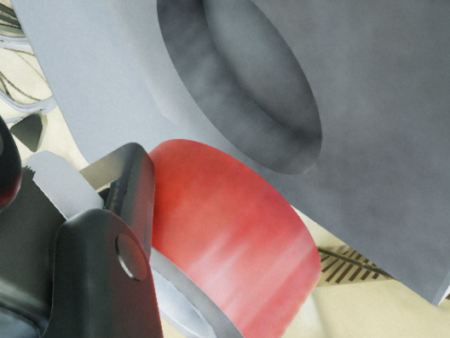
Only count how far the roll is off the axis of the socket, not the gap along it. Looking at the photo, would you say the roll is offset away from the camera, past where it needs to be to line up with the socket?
Yes

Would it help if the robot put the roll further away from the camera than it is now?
No

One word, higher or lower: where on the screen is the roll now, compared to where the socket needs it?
lower

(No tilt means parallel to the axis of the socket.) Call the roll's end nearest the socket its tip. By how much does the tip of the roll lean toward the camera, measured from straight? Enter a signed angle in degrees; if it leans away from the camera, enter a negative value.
-14.7°

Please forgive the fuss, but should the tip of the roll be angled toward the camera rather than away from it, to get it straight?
Yes

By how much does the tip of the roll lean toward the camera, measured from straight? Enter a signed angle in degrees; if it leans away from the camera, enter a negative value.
-14.7°
